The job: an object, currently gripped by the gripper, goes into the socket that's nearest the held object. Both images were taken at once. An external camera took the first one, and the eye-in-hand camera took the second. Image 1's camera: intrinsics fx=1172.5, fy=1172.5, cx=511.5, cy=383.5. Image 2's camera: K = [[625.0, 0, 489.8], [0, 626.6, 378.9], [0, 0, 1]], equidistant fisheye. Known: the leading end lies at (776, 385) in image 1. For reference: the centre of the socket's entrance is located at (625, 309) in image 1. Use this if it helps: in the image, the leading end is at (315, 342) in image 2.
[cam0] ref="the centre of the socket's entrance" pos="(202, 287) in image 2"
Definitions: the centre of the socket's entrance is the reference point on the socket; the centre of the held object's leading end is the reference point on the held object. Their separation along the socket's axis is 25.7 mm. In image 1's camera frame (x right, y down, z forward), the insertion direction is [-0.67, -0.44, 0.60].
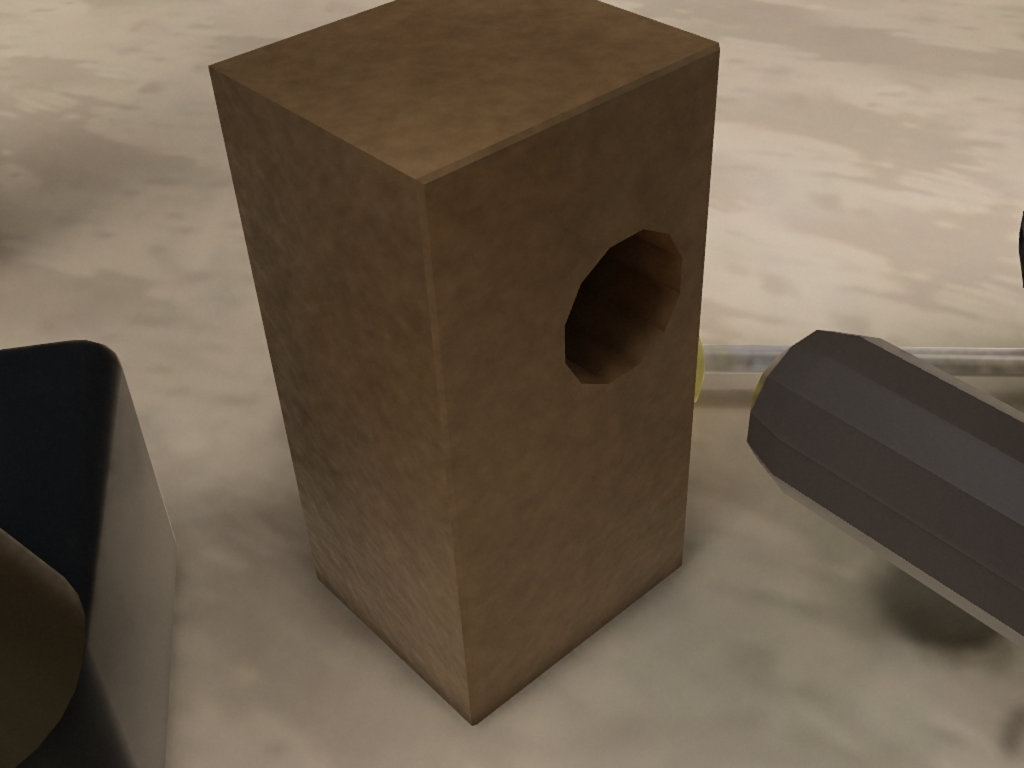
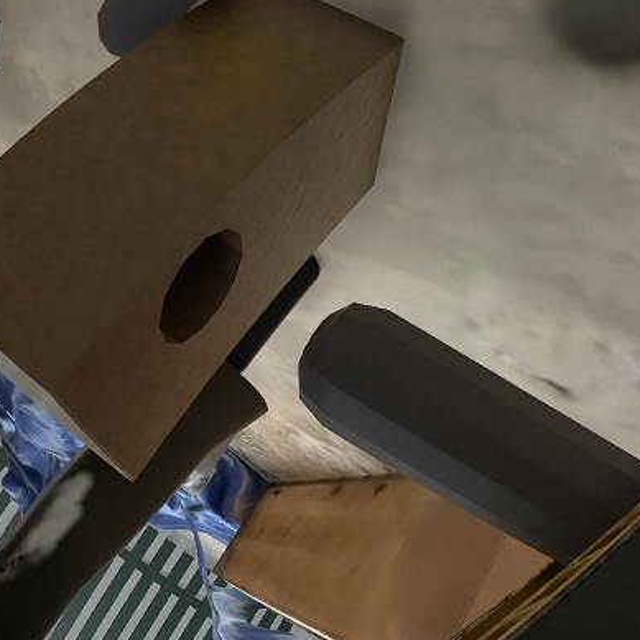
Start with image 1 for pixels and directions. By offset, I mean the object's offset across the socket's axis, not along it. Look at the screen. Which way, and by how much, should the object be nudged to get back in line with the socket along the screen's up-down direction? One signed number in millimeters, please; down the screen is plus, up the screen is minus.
+1.0 mm
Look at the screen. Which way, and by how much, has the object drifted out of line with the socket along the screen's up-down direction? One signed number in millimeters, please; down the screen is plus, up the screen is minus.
-1.0 mm
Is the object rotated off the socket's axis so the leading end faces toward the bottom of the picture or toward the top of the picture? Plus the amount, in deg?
0 deg
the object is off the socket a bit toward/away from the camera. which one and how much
away, 3.3 mm
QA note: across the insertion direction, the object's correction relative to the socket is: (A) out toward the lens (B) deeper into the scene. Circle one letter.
A
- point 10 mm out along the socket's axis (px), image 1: (676, 337)
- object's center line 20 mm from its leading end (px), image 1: (903, 456)
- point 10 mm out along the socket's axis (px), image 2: (242, 313)
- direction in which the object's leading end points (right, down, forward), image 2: [-0.86, -0.50, -0.03]
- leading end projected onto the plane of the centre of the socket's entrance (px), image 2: (206, 273)
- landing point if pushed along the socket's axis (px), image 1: (639, 309)
